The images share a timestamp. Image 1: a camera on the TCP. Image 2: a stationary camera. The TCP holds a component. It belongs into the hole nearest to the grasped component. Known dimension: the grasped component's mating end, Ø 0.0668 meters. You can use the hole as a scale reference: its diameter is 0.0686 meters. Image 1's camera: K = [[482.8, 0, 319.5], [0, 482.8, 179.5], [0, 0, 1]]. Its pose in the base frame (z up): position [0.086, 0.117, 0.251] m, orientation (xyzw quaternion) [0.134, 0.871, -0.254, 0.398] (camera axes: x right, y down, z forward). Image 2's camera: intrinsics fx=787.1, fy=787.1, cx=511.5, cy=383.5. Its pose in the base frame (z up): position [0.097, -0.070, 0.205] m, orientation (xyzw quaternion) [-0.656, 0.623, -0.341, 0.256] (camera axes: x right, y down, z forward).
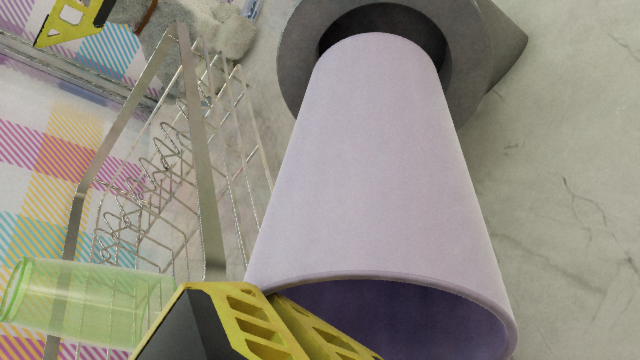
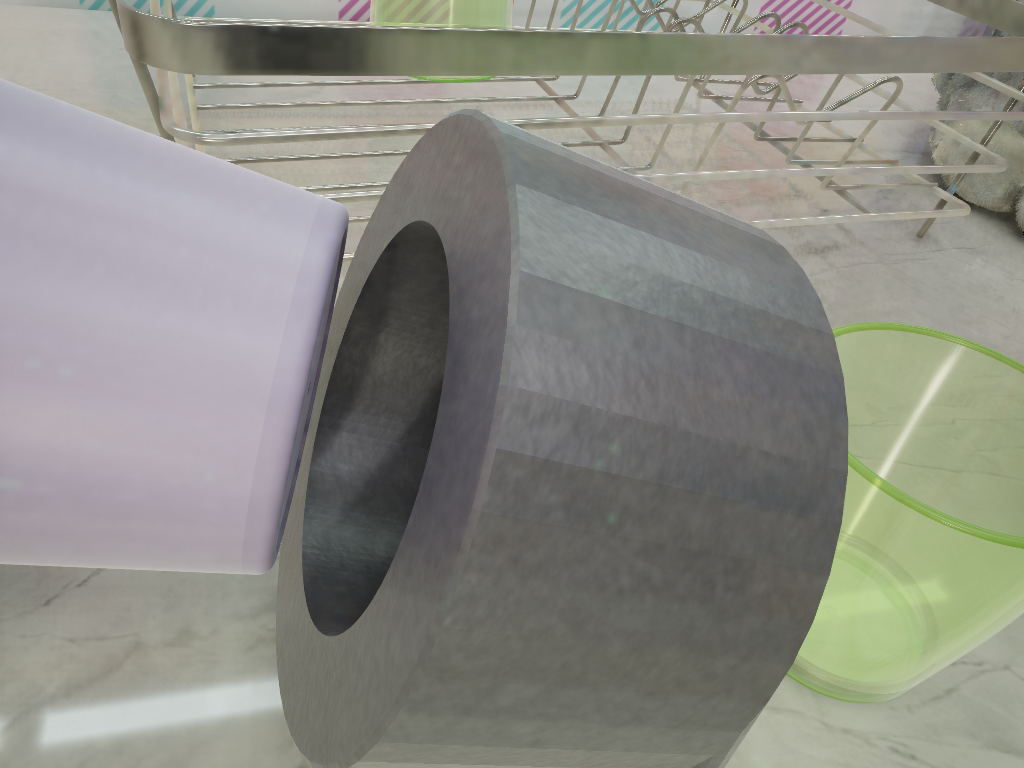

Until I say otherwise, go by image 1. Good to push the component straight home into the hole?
Not yet. Tilt the component's tail end 12.6 degrees nearer to the camera, pivoting on its leading end. Move the component 3.4 mm to the right and 2.9 mm nearer to the camera. Then push it straight in.
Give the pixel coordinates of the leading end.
[373, 86]
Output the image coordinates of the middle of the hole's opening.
[380, 73]
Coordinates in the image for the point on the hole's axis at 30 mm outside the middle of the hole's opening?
[380, 101]
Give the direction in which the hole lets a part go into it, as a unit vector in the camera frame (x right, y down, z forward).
[0.11, -0.59, 0.80]
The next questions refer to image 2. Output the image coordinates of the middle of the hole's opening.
[363, 420]
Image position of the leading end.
[312, 388]
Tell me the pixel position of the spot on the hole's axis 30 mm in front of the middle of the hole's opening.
[172, 379]
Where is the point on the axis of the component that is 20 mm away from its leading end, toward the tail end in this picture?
[186, 363]
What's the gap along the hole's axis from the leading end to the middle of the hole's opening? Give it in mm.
8.8 mm
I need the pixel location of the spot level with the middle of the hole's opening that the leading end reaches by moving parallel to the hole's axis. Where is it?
[363, 400]
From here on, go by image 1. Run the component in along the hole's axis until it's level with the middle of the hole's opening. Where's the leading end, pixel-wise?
[373, 78]
